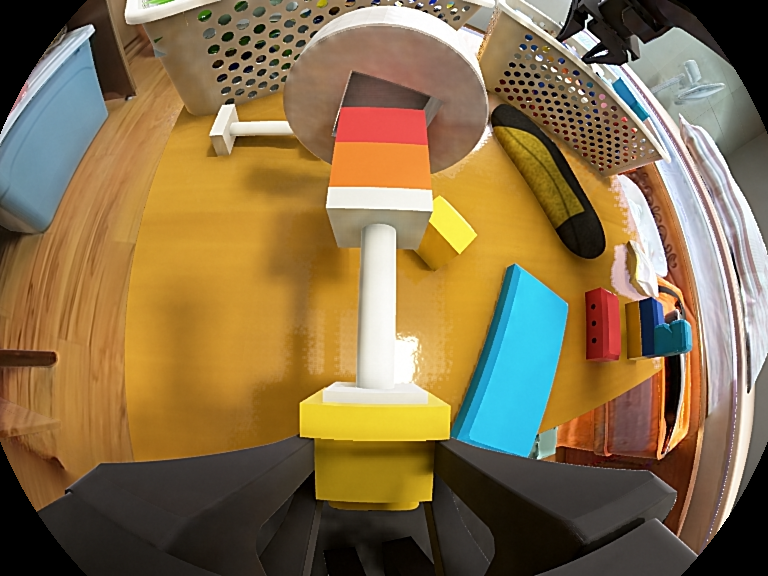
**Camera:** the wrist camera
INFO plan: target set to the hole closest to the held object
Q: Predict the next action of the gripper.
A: Swing the held object's tail end 5 degrees to the left and 3 degrees nearer to the camera, pivoting on its leading end. Turn it 16 degrees clockwise, as seen from its tail end. Move the held object 6.5 mm nearer to the camera. Then guide it straight in.

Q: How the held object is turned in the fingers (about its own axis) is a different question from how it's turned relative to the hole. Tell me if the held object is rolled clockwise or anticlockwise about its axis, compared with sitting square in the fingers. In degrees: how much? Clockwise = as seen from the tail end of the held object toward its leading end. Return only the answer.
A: 0 degrees

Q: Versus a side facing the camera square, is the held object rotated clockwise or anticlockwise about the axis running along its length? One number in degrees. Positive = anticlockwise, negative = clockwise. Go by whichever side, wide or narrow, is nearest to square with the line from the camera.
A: 0
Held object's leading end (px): (381,135)
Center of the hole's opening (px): (383,117)
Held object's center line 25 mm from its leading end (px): (380,181)
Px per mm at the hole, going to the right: 2.4
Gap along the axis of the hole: 4.3 mm
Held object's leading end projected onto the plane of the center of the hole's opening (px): (382,129)
